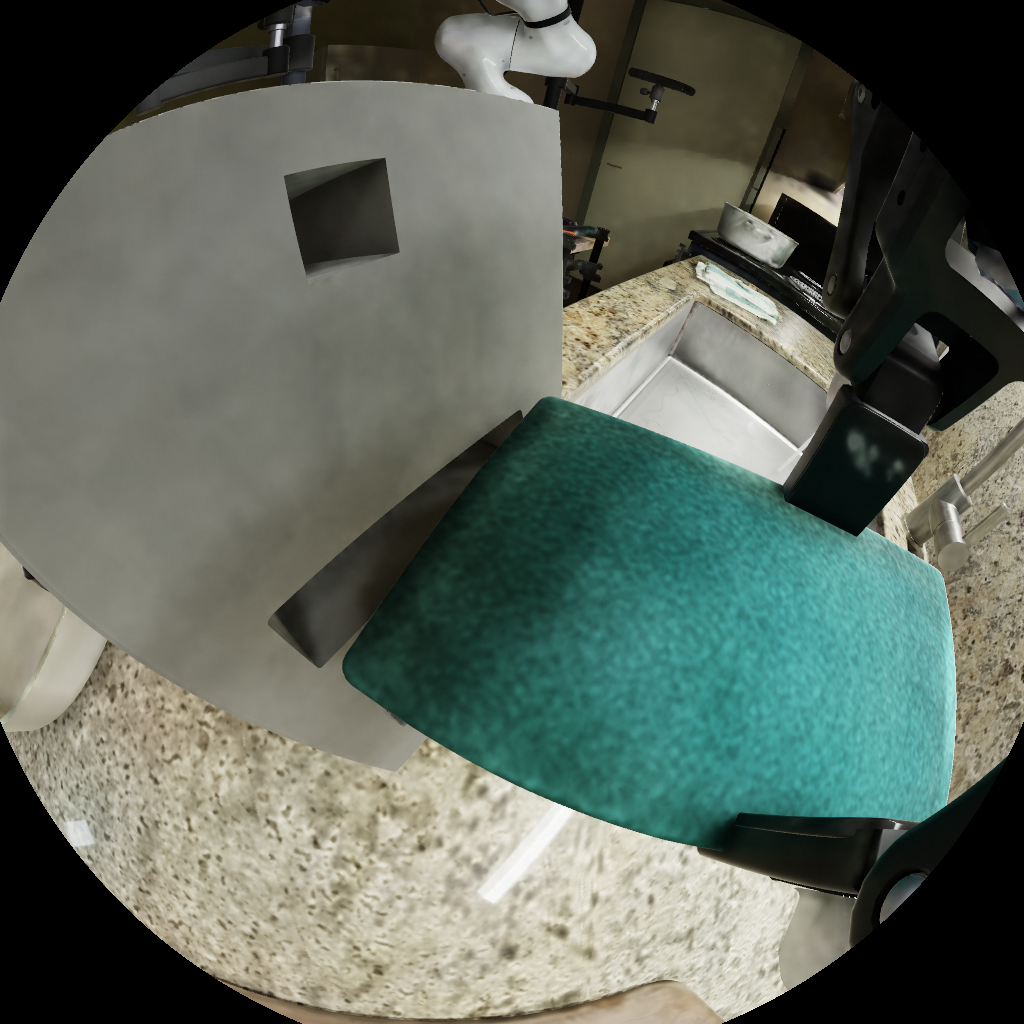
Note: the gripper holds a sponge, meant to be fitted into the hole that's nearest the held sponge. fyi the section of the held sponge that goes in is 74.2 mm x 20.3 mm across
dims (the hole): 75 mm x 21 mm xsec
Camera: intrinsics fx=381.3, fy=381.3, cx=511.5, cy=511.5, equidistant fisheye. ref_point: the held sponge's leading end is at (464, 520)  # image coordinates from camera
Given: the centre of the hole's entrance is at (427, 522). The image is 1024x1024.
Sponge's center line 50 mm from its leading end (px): (711, 624)
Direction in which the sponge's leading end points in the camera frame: [-0.89, -0.37, 0.26]
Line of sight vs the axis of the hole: 54°
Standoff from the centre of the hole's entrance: 9 mm
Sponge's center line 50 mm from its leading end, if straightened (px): (712, 655)
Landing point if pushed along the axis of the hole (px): (430, 501)
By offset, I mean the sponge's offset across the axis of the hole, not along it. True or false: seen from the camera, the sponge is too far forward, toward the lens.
True
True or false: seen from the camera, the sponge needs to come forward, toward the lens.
False
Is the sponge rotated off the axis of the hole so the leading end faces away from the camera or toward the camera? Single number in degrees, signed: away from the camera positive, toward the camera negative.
-10
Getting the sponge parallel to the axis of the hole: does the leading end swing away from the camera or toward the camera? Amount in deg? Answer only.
Away, 10°
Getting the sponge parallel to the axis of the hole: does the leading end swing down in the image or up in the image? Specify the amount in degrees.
Up, 6°
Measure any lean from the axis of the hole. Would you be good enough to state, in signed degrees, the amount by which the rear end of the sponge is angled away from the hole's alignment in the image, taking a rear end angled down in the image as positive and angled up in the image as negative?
-6°
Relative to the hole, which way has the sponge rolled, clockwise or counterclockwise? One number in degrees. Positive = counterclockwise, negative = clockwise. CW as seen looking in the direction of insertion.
3
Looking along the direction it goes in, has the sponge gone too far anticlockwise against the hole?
Yes
